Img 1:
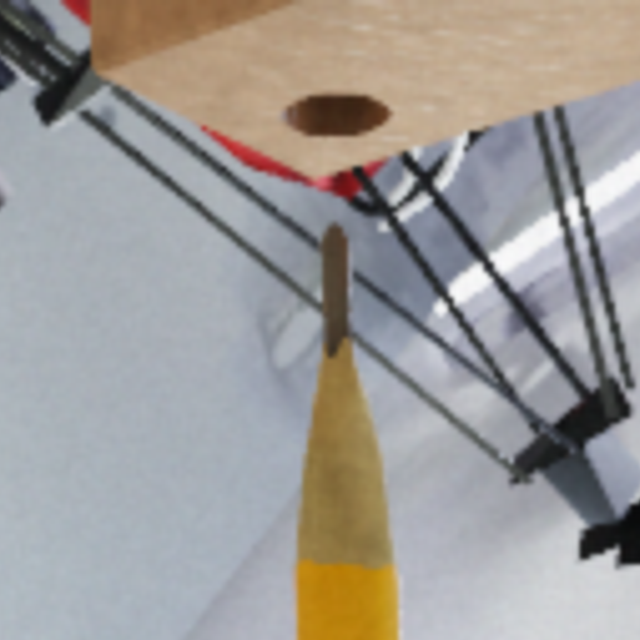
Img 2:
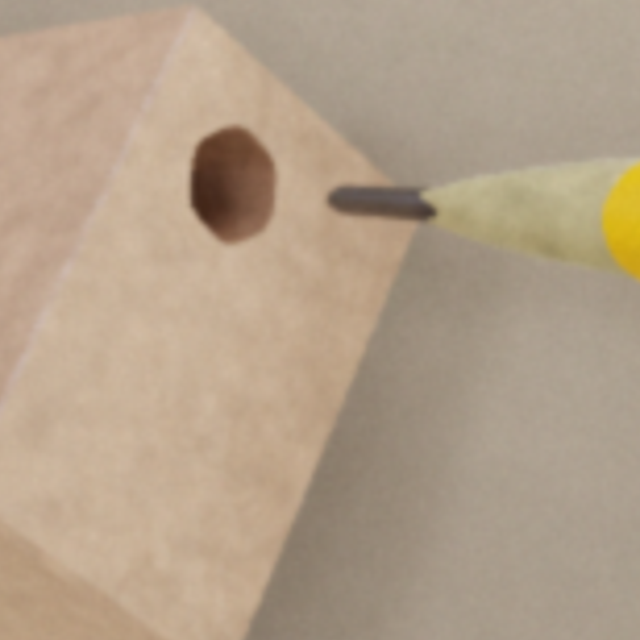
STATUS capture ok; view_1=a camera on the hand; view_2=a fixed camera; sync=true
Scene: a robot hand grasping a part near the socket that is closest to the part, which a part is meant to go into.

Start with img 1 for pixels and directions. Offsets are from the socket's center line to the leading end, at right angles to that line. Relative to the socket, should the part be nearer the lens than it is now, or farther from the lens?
Farther
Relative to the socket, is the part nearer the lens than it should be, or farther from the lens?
Nearer
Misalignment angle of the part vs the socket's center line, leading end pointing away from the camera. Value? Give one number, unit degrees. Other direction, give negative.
6.0
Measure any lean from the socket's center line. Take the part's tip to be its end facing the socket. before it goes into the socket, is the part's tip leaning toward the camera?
no
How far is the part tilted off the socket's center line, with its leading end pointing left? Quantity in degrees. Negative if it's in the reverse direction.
-0.1
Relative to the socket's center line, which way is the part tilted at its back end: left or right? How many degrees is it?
0.1° left
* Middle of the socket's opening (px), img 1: [336, 115]
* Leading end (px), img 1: [334, 225]
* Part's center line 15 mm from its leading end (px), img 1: [341, 425]
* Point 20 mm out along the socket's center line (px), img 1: [345, 390]
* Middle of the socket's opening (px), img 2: [233, 184]
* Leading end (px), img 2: [330, 199]
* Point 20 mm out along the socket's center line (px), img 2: [444, 166]
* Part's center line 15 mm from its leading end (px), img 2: [504, 210]
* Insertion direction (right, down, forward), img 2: [-0.65, 0.12, 0.75]
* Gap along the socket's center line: 8.5 mm
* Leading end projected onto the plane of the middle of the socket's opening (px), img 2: [244, 205]
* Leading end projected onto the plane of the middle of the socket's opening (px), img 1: [330, 106]
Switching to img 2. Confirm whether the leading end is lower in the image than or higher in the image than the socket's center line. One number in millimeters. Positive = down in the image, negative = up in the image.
1.5
